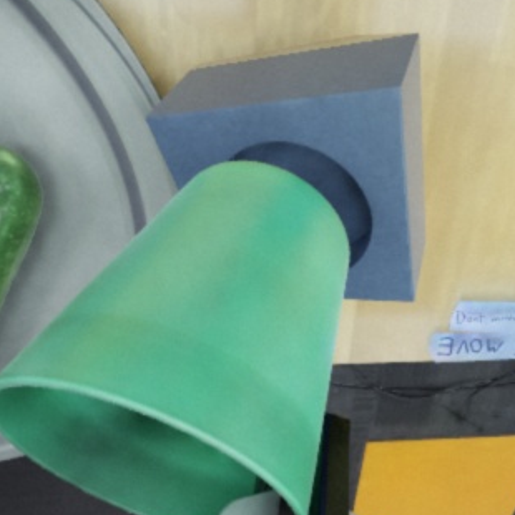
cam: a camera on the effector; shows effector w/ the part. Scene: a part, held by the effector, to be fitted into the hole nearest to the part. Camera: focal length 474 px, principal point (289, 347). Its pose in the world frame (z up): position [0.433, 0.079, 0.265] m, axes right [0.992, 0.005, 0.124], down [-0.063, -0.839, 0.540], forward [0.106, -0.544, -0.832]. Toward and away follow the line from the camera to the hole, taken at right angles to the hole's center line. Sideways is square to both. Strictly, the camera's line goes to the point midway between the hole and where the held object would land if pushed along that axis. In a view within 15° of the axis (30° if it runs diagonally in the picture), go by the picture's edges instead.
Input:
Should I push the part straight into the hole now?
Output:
No. Move the part 5.4 mm to the right and 11.8 mm further from the camera. Then guide it straight in.
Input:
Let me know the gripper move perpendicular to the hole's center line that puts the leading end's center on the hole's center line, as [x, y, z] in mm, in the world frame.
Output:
[1.3, -12.2, -4.1]
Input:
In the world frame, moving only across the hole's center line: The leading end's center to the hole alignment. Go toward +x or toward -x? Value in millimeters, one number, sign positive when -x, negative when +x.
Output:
-1.3
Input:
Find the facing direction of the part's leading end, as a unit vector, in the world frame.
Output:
[0.39, 0.33, -0.86]
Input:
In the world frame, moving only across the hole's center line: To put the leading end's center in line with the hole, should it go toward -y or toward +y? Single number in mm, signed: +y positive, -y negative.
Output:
-12.2
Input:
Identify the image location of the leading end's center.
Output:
(263, 239)
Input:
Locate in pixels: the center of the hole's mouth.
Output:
(291, 219)
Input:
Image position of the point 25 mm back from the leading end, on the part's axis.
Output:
(237, 293)
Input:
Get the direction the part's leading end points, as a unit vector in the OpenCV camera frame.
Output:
[0.28, -0.76, 0.58]
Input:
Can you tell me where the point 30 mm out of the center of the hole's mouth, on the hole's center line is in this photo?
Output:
(266, 272)
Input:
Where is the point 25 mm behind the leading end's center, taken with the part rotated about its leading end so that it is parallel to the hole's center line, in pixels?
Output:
(236, 293)
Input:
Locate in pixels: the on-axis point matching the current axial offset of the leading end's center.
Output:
(267, 269)
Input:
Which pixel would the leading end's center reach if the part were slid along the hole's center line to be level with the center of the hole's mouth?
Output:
(289, 189)
